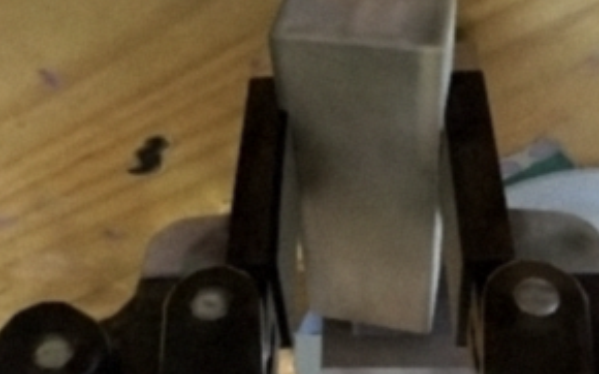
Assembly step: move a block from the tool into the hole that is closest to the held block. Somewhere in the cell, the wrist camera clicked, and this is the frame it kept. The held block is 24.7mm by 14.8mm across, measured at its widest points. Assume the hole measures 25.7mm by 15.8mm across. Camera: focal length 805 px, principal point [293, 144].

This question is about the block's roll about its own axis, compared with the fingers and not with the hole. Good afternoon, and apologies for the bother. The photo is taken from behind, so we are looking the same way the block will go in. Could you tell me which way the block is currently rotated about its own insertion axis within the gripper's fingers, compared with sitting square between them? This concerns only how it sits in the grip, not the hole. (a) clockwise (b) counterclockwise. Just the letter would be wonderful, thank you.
a
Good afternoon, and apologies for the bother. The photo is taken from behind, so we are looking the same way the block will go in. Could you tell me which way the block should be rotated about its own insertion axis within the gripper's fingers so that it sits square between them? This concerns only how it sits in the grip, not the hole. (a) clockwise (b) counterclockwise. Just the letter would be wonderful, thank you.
b
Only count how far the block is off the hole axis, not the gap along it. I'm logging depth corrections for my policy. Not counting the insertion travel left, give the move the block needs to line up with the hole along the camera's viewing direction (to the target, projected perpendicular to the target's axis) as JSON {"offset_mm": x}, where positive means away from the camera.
{"offset_mm": 0.8}
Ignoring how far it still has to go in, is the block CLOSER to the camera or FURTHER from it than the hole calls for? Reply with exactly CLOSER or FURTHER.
CLOSER
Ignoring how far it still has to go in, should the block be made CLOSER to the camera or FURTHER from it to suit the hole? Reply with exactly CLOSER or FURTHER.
FURTHER
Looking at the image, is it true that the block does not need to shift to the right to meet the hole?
No
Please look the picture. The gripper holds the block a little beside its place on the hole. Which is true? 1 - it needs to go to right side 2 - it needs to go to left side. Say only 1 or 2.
1
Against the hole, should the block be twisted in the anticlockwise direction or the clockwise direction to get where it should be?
anticlockwise
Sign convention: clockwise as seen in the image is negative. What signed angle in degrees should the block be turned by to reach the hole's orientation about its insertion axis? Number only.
11
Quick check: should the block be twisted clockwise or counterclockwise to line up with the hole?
counterclockwise
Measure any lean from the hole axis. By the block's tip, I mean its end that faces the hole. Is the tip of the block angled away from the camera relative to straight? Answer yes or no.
no
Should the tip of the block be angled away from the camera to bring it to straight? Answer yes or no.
yes
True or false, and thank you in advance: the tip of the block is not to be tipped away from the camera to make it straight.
False
